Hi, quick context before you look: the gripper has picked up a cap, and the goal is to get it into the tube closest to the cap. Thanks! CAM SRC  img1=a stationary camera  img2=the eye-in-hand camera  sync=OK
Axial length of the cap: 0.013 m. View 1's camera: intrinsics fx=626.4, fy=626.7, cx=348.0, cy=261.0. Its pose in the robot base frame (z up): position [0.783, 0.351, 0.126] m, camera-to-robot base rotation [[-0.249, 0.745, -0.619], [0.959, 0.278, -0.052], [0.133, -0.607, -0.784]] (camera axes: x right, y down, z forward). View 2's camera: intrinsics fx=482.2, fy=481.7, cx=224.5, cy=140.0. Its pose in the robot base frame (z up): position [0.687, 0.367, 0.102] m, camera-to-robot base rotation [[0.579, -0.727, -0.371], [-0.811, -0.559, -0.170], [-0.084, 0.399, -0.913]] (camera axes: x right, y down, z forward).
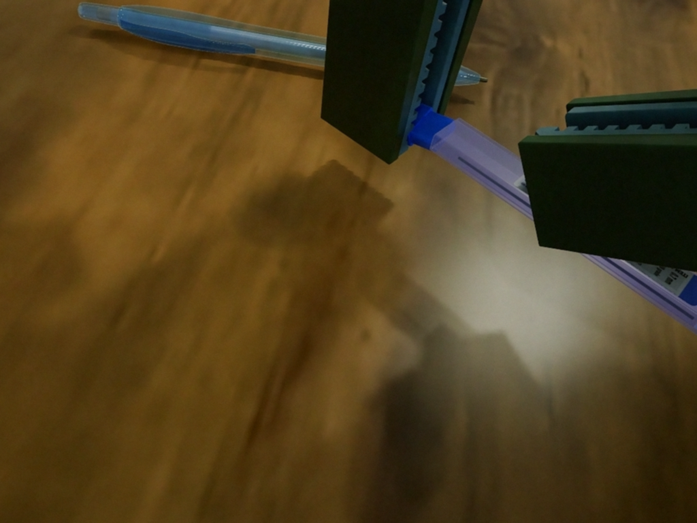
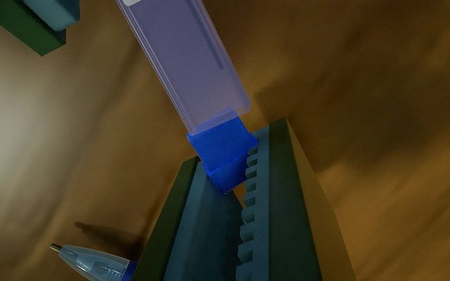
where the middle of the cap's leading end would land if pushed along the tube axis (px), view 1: (448, 138)
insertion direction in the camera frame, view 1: [0.73, 0.60, -0.34]
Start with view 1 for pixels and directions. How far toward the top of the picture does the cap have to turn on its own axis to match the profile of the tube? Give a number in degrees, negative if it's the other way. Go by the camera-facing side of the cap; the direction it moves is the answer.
17.7
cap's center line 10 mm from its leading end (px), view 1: (412, 123)
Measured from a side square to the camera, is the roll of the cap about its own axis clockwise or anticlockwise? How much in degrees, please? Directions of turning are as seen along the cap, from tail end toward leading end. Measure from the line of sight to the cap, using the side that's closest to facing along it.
35.7° anticlockwise
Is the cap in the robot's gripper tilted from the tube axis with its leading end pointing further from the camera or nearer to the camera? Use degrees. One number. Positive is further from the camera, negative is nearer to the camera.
-8.5
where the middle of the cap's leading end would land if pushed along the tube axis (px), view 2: (207, 118)
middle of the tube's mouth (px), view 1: (444, 133)
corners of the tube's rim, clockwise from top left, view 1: (434, 135), (458, 119), (453, 131), (430, 147)
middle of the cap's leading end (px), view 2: (210, 123)
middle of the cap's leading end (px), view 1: (445, 136)
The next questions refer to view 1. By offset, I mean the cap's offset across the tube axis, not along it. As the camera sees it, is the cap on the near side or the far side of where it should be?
the far side
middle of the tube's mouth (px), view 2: (221, 118)
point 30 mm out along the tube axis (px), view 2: (295, 260)
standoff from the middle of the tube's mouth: 0.9 mm
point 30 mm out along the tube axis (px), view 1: (353, 71)
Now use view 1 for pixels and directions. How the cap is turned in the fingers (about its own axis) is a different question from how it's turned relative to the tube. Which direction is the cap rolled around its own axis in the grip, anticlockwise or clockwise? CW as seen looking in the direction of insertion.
clockwise
